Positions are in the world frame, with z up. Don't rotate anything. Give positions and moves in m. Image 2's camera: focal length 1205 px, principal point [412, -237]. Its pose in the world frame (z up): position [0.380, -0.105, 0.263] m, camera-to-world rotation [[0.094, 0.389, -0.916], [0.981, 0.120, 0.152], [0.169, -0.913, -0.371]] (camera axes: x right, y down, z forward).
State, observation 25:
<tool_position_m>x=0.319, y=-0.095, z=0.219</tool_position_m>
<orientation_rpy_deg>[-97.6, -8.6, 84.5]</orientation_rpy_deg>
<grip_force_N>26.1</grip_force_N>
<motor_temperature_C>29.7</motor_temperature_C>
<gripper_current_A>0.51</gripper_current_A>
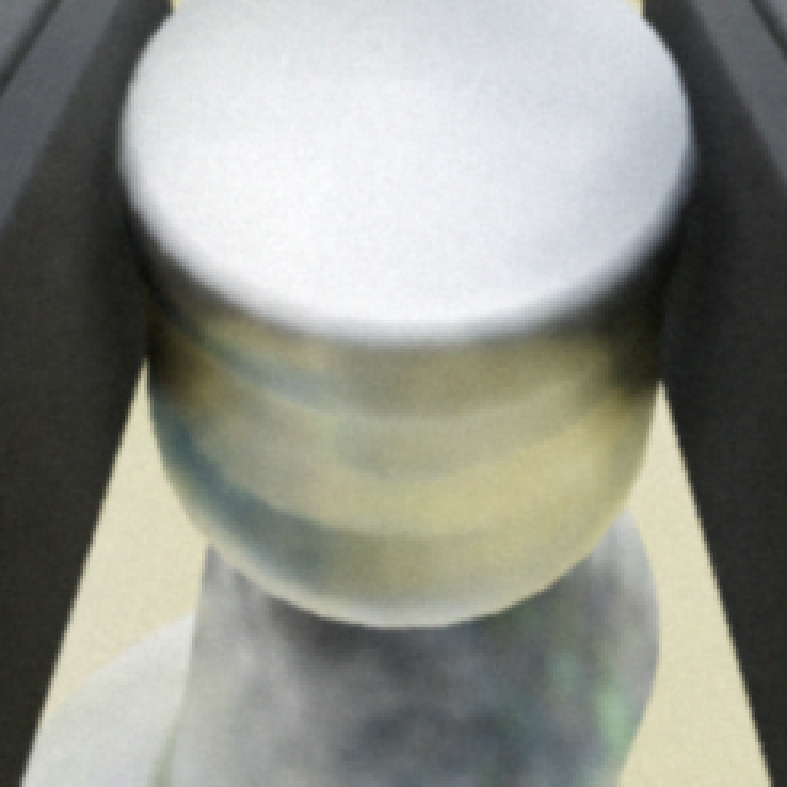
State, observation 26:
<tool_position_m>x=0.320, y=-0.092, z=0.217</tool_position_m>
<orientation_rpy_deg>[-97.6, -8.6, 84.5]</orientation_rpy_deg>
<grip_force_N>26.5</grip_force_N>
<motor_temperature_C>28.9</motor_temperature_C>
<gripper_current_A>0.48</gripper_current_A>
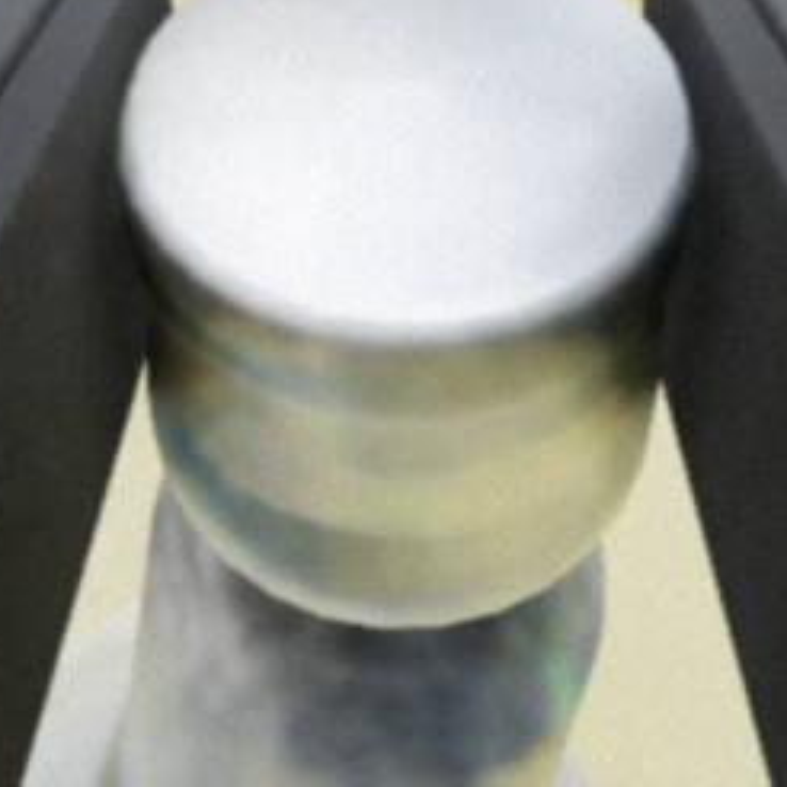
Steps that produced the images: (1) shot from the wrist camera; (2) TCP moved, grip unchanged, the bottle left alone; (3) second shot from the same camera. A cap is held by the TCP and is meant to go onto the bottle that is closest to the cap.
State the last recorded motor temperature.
28.9 C
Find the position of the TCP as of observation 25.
x=0.319, y=-0.095, z=0.219
